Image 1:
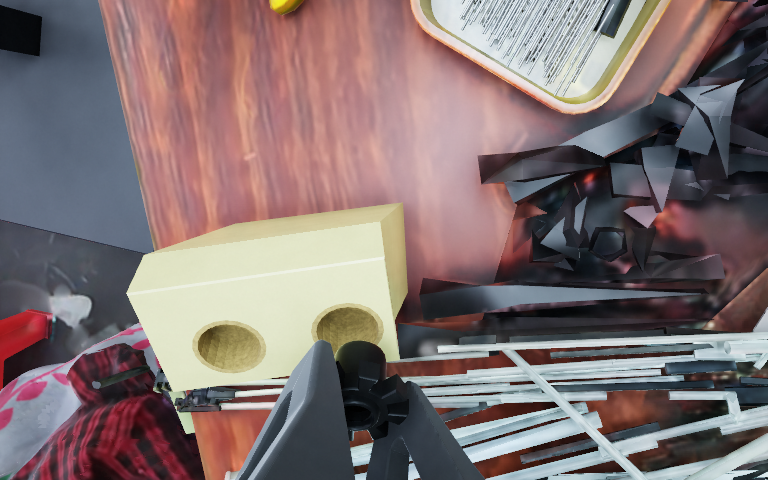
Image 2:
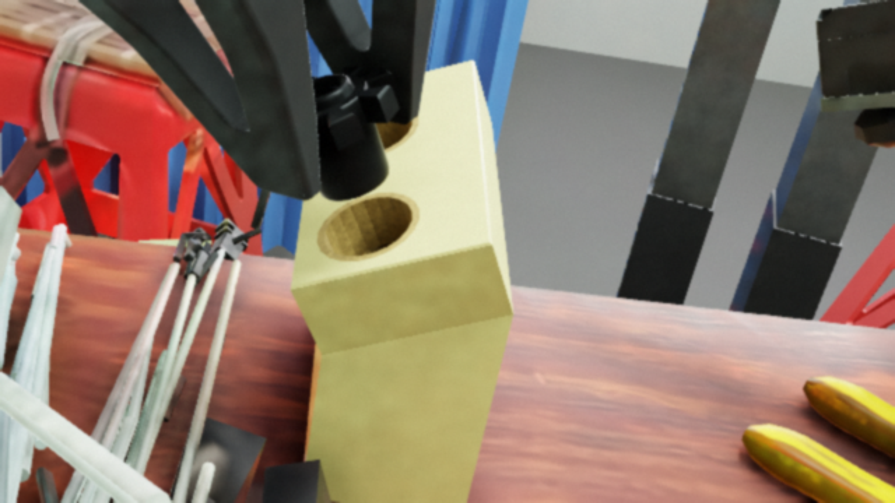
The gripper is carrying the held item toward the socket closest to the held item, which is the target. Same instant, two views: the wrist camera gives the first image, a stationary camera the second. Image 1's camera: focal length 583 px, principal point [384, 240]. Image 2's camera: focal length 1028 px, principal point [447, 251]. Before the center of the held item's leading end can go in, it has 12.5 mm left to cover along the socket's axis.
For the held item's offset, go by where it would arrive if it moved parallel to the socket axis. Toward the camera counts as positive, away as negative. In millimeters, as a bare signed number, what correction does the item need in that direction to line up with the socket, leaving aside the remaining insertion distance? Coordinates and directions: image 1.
-2.2
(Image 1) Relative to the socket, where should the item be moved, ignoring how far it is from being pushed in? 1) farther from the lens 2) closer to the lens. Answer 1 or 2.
1
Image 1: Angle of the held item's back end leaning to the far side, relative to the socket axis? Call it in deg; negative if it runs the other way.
3.2
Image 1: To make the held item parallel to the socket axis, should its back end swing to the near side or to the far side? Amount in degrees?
near side, 3.2°
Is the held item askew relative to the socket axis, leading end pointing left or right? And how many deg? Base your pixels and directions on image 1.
right, 6.9°
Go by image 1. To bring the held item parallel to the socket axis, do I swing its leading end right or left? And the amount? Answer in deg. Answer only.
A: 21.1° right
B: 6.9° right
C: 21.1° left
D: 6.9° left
D
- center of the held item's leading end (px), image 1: [360, 355]
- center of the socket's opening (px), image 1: [347, 331]
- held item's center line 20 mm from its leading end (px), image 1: [354, 418]
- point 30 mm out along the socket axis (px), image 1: [350, 413]
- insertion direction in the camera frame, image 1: [-0.07, -0.55, 0.83]
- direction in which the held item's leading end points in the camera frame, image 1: [0.05, -0.60, 0.80]
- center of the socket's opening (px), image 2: [368, 225]
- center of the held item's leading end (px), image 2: [356, 183]
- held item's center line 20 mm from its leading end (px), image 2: [317, 87]
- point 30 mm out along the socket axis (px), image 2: [317, 97]
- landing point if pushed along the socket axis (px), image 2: [376, 235]
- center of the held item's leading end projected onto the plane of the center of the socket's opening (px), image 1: [359, 324]
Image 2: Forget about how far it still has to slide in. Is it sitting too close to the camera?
Yes
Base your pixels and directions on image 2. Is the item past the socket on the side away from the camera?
No
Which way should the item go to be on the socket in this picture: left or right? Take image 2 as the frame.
left
